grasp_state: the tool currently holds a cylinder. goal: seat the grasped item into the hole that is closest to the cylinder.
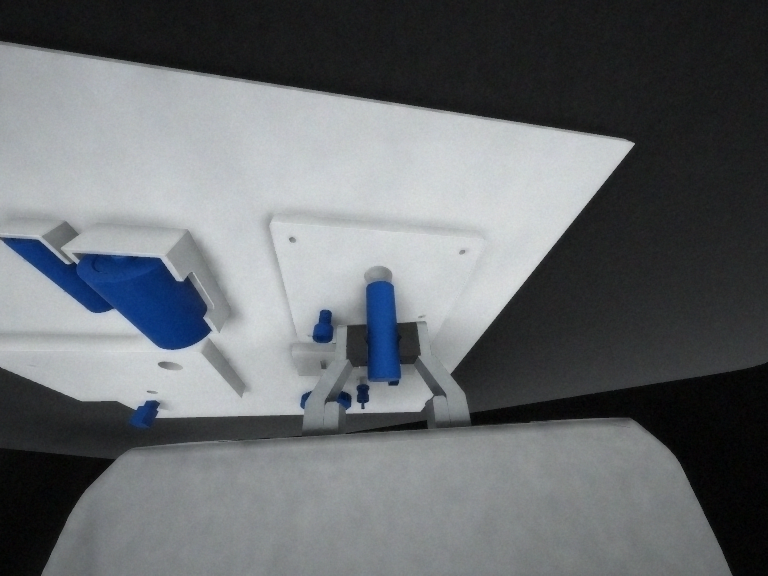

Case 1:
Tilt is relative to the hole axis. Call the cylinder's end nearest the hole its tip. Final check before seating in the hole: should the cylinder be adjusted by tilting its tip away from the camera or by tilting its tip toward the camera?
It should be adjusted by tilting its tip 15° away from the camera.
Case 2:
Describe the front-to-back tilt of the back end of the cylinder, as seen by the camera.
Leaning away from the camera
